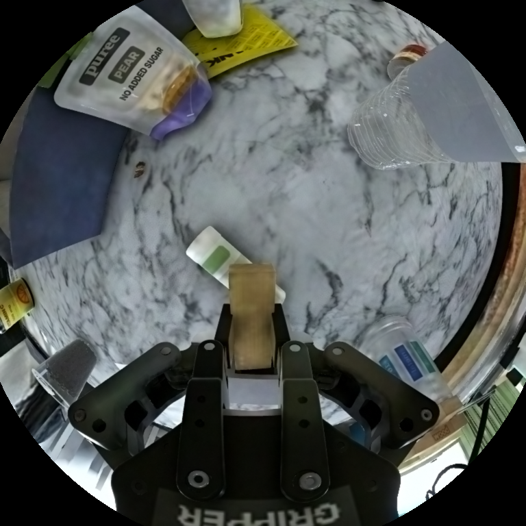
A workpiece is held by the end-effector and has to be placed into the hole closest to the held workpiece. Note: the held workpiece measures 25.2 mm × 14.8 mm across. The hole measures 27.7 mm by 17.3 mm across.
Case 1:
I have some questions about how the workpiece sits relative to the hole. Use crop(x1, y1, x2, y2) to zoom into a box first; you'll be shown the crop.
crop(170, 250, 320, 400)
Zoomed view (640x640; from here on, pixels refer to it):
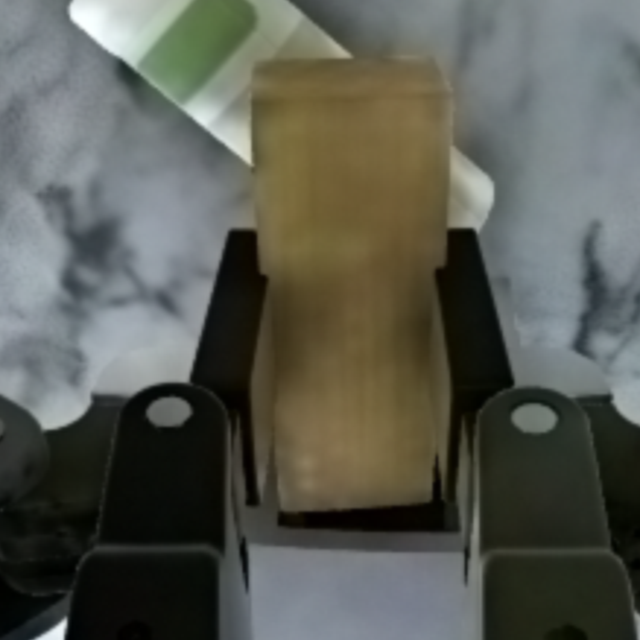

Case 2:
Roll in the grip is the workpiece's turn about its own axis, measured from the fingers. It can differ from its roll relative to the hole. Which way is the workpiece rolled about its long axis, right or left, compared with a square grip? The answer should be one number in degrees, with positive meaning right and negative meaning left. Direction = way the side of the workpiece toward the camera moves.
5

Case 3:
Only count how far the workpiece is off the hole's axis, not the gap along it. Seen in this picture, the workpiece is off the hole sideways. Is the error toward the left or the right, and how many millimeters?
Toward the left, 3 mm

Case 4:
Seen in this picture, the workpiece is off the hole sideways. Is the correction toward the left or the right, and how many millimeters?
Toward the right, 3 mm

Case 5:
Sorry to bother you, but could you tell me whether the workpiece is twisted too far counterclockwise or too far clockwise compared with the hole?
Counterclockwise

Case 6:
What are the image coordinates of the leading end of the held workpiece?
[353, 478]

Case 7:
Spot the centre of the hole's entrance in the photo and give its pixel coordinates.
[371, 490]

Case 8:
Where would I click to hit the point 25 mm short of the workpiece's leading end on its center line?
[351, 372]

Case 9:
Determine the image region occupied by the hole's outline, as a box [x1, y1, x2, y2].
[286, 452, 451, 528]

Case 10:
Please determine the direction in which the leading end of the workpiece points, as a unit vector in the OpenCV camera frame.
[-0.02, 0.94, 0.33]

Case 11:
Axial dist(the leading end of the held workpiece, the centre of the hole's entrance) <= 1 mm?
no

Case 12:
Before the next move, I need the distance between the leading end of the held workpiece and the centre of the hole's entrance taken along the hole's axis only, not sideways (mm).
3 mm

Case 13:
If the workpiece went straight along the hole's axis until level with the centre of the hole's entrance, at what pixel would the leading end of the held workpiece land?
[353, 490]

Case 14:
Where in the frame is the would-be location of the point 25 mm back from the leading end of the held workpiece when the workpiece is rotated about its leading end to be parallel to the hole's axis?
[349, 372]
